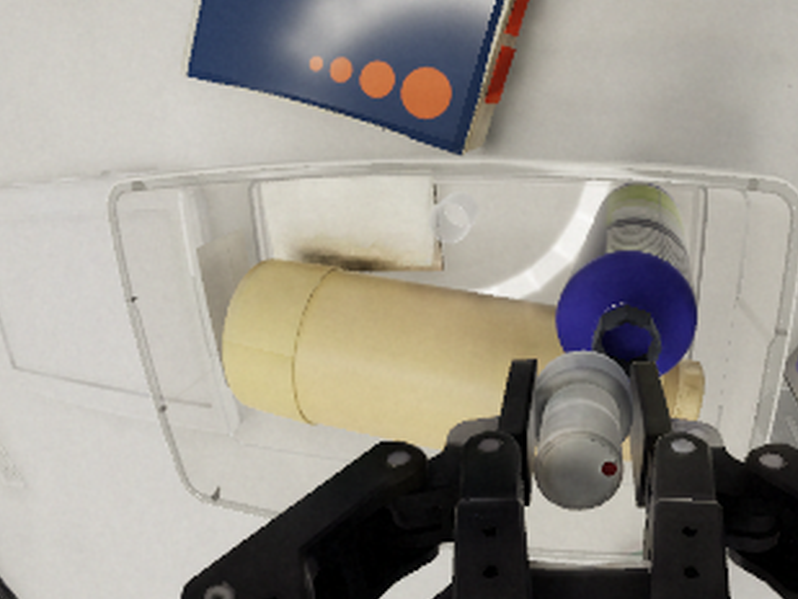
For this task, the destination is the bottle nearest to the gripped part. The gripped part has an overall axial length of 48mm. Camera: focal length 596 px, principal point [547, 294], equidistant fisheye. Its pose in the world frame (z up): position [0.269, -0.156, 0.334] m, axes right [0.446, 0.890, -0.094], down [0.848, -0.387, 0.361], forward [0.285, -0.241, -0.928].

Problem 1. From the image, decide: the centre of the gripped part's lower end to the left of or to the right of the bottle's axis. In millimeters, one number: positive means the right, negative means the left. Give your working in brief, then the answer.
Leading end at [582, 398], bottle at [627, 350]
Gap along the axis ≈ 29.5 mm
Pushed straight on, it lands at [586, 351]
Its miss has a component of 40.9 px to the left
Scale that way ≈ 3.07 px/mm
Offset = 40.9 / 3.07 = 13.3 mm
Answer: -13.3

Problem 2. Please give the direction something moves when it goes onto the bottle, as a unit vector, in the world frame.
[0.00, 0.00, -1.00]

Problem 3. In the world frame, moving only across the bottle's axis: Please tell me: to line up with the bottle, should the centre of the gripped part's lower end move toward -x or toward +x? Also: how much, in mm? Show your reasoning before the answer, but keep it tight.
Move to the right ≈ 13.3 mm, along [0.42, 0.91, 0.00]
Move further from the camera ≈ -0.2 mm, along [0.91, -0.42, 0.00]
x: 13.3 × 0.42 + -0.2 × 0.91 = 5.4 mm
Answer: +x, 5.4 mm

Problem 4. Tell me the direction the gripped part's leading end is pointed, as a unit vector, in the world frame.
[0.16, -0.14, -0.98]

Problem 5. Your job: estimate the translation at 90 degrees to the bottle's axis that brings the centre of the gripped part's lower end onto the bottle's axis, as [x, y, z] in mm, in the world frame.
[5.4, 12.2, 0.0]

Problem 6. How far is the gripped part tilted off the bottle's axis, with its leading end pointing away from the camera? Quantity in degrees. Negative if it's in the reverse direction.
12

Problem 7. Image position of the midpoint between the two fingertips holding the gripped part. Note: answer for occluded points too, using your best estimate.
[582, 390]

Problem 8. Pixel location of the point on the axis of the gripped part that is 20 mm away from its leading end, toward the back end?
[583, 423]

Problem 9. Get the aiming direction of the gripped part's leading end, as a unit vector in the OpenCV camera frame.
[0.04, -0.16, 0.99]

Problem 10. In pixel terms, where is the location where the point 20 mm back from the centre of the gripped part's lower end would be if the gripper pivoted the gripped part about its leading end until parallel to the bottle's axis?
[578, 438]

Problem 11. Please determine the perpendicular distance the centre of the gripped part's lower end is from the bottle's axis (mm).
13.3 mm
